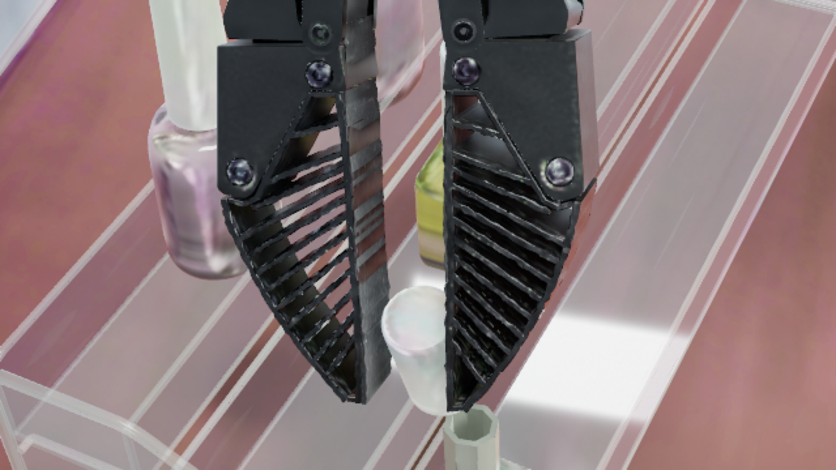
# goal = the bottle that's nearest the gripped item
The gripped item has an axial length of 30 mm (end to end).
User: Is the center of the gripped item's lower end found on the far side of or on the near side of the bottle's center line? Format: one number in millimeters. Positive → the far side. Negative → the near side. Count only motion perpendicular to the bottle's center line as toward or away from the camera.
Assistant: +5.4
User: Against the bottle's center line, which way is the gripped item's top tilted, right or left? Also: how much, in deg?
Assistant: 8.3° left
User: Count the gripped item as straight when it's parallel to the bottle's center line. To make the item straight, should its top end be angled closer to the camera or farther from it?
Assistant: It should be angled farther from the camera.
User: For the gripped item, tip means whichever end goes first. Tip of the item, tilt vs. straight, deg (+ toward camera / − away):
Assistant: -14.8°
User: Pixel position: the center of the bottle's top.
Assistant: (471, 424)
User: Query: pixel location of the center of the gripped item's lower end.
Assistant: (444, 381)
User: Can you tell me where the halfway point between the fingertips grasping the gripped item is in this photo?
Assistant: (420, 391)
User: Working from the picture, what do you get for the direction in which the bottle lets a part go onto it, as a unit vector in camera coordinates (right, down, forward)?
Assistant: [0.04, 0.71, 0.70]
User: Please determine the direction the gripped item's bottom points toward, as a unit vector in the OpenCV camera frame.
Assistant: [0.18, 0.50, 0.85]
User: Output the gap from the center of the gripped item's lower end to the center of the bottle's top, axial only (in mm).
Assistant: 8.3
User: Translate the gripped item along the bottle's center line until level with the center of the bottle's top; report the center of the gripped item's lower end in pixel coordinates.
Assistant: (445, 405)
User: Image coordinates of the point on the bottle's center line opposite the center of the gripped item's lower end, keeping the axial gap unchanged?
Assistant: (470, 399)
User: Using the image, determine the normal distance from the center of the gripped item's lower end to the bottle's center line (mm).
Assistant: 7.7
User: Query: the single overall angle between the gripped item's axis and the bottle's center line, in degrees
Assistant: 16.9
